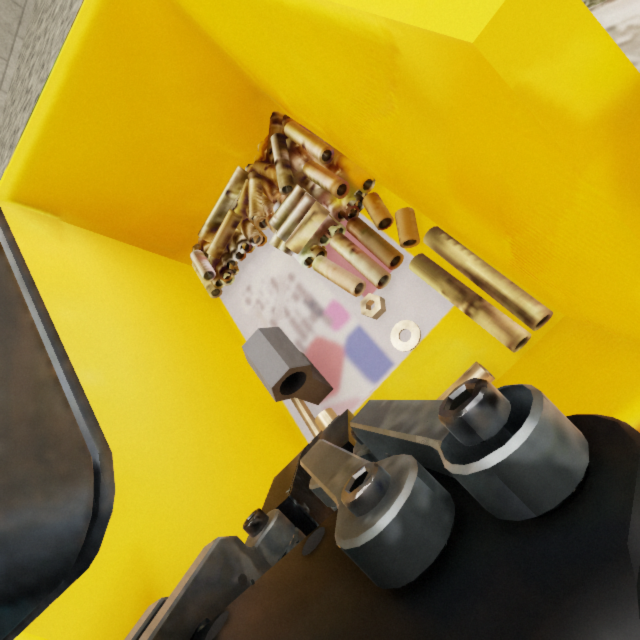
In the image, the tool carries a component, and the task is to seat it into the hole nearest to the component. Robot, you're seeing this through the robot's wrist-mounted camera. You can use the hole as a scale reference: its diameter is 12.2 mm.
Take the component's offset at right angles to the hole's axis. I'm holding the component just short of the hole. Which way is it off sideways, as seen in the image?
Right.
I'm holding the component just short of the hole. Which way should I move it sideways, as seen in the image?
Left.
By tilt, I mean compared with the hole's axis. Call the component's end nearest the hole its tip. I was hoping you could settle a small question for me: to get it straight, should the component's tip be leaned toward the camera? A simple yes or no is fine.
No
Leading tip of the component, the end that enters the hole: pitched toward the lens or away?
Toward the lens
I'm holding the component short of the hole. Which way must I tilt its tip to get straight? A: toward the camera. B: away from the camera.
B
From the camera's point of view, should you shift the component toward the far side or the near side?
The near side
